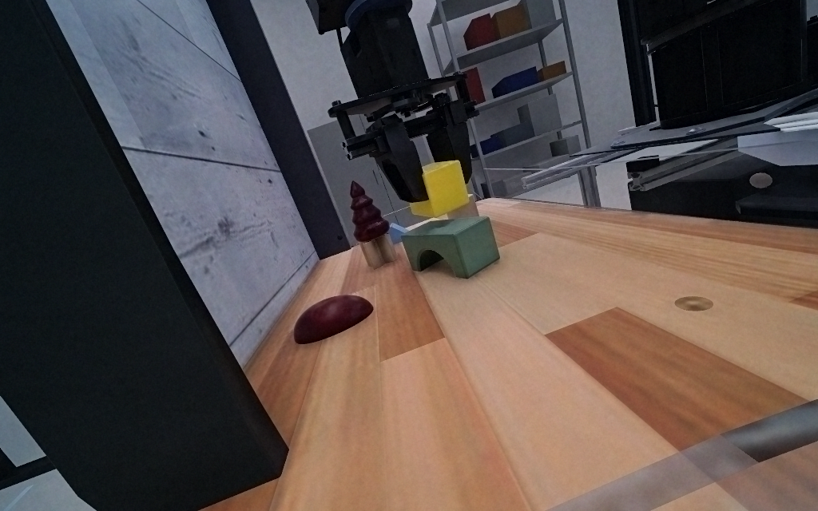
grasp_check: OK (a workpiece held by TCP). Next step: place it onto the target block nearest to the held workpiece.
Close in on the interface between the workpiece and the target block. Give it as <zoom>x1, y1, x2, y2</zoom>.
<zoom>390, 120, 550, 280</zoom>
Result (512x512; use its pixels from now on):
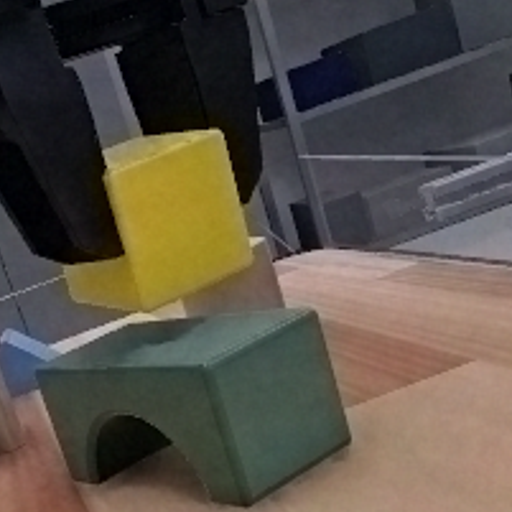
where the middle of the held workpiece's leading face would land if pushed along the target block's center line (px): [173, 322]
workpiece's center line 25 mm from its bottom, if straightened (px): [125, 171]
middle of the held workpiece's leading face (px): [161, 284]

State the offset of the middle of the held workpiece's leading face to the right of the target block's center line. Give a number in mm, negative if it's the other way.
+3.8

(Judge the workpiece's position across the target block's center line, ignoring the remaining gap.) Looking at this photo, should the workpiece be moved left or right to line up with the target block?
It should be moved left.
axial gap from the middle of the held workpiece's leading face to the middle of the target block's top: 8.8 mm

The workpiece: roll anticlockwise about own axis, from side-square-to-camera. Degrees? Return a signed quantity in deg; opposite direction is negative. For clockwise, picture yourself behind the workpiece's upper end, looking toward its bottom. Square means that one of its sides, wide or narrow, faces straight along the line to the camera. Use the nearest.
+32
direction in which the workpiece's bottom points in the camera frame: [0.28, 0.89, 0.37]
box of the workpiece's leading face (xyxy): [71, 257, 257, 316]

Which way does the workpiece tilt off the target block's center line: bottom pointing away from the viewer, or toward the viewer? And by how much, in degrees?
away, 7°

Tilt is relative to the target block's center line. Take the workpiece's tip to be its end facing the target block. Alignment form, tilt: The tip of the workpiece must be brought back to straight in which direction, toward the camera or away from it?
The tip must be brought back 7° toward the camera.
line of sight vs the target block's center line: 79°

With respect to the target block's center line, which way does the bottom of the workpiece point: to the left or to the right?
left

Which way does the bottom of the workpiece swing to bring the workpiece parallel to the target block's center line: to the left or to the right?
right
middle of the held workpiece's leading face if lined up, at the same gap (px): [146, 298]

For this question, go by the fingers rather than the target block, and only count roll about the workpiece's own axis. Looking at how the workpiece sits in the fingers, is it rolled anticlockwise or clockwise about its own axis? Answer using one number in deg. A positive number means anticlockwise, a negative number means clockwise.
-2

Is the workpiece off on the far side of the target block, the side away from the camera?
Yes
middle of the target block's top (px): [159, 338]
